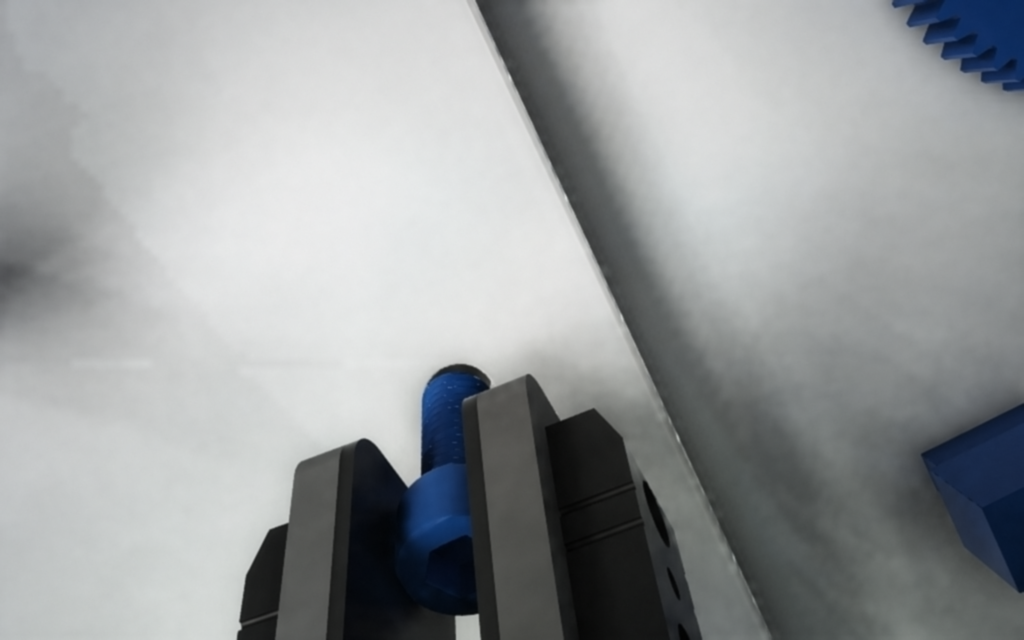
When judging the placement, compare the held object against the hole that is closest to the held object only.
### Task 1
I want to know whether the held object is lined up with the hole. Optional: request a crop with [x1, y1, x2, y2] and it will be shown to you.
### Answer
[230, 230, 630, 630]
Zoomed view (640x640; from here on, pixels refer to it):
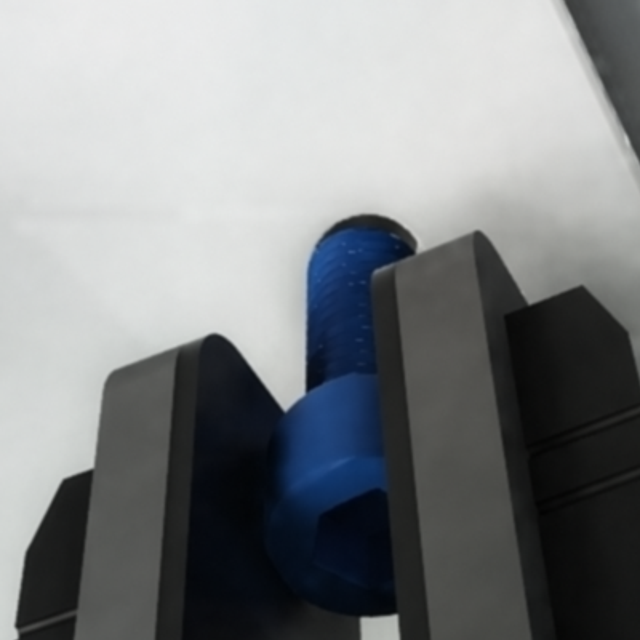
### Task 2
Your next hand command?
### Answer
Tilt the held object's rear end 21 degrees toward the top of the picture, pivoting on its leading end. Shift the held object 3.1 mm toward the bottom of the picture. Then guide it straight in.
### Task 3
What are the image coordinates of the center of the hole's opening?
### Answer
(368, 271)
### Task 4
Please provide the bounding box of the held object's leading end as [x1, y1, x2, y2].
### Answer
[306, 223, 420, 317]
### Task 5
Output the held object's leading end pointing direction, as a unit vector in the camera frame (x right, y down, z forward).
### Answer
[-0.06, -0.51, 0.86]
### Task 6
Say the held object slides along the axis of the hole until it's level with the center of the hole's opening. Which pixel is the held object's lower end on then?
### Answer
(362, 232)
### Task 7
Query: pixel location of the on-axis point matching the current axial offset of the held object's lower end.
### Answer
(370, 312)
